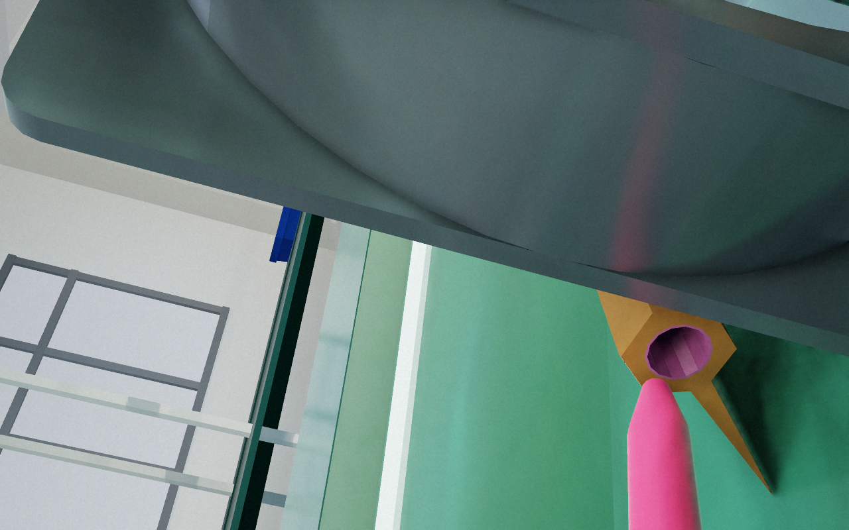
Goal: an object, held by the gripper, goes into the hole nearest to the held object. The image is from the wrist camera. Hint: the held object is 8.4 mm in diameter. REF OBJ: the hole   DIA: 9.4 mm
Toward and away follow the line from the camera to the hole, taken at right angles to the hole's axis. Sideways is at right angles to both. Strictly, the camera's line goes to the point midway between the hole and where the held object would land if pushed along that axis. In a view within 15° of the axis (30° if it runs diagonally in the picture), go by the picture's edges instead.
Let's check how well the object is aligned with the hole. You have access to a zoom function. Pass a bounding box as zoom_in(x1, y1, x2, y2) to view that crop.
zoom_in(490, 250, 770, 530)
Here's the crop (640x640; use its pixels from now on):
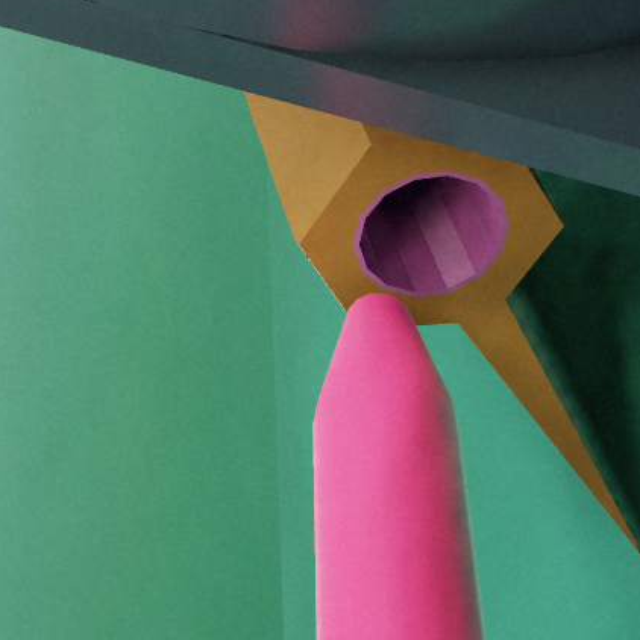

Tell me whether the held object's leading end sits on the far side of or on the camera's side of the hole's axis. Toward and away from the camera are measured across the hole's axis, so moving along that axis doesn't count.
far side

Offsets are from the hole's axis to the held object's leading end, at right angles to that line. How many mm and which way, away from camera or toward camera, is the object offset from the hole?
1 mm away from the camera.

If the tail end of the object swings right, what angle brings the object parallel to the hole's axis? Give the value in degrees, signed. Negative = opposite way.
+9

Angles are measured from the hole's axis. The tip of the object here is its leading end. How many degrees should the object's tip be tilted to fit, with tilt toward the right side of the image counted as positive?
-9°

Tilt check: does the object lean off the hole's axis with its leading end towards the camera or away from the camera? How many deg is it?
9° away

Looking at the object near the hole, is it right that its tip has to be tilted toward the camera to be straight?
Yes

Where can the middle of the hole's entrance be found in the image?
(431,235)

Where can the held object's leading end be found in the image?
(378,319)

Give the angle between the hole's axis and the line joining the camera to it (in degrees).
39

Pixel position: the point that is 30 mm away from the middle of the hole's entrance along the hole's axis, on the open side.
(578,566)

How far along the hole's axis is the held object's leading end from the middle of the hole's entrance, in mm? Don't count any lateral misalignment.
5 mm

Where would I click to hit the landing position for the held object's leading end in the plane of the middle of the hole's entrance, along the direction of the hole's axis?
(359,270)
